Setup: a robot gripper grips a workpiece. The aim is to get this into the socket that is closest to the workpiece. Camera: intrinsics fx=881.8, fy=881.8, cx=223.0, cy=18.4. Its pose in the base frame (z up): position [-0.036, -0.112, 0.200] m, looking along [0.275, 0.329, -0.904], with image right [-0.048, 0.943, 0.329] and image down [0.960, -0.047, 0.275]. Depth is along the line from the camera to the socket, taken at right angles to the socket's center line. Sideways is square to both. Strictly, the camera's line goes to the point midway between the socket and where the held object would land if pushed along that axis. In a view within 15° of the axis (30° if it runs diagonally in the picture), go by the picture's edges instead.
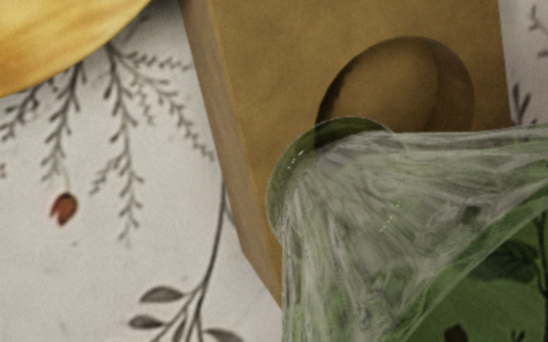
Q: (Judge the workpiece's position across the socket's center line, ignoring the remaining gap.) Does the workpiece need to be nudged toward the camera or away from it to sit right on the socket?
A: Away from it
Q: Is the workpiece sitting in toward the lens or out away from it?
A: in
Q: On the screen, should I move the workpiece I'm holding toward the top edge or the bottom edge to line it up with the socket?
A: top
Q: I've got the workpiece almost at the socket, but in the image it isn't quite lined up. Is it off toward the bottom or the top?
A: bottom
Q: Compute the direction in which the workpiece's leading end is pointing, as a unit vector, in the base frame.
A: [0.01, 0.00, -1.00]
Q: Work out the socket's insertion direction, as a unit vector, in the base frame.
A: [0.00, 0.00, -1.00]
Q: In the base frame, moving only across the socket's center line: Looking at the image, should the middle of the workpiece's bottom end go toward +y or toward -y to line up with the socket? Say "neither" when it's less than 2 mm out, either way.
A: +y
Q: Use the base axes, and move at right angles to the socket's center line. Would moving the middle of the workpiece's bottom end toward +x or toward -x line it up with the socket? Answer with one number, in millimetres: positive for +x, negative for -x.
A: -10
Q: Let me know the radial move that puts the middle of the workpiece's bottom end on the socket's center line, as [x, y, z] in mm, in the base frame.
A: [-9.8, 14.9, 0.0]
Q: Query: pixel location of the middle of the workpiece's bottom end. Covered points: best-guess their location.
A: (337, 188)
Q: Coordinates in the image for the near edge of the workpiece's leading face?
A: (285, 145)
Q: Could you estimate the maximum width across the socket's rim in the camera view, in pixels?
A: 181 px
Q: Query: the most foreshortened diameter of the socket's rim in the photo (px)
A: 146 px
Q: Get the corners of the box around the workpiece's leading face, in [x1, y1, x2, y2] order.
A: [264, 114, 406, 258]
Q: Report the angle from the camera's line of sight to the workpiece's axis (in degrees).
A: 38°
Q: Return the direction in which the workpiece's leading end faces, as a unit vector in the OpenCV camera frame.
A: [-0.33, -0.27, 0.91]
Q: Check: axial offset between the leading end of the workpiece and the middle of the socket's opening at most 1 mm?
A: no
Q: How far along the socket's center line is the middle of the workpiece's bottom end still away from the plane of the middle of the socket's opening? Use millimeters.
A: 5 mm
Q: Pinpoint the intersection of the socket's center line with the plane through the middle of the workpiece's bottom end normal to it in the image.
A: (410, 133)
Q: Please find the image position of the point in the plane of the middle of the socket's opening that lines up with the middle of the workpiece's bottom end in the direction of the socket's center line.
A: (324, 175)
